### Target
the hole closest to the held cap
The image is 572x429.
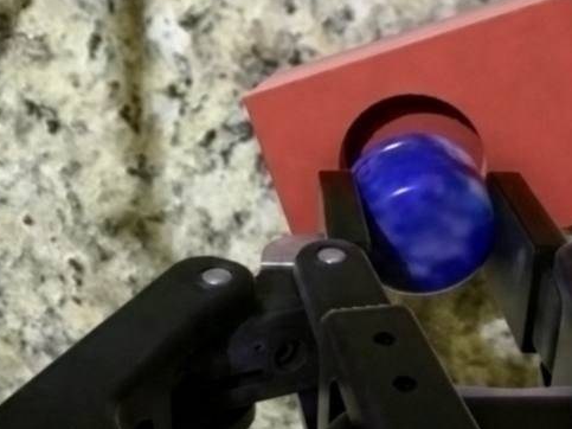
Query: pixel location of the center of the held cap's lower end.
(412, 193)
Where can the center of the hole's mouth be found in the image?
(411, 166)
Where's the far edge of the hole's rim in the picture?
(401, 233)
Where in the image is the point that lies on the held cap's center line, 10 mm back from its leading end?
(418, 218)
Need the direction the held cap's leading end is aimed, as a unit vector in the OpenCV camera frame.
[-0.02, -0.51, 0.86]
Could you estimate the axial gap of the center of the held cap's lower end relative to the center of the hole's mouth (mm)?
9.9
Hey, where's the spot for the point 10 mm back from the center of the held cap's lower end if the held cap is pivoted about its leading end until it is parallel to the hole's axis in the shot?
(410, 207)
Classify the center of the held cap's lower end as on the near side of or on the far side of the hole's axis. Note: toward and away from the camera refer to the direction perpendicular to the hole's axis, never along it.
Far side
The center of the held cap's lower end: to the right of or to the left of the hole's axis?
Right
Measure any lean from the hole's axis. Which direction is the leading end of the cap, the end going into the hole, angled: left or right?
left
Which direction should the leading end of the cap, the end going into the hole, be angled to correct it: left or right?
right
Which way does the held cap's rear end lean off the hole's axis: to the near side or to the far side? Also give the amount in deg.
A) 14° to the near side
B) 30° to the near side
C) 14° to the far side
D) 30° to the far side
C
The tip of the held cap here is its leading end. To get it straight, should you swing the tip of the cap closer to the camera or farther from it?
farther
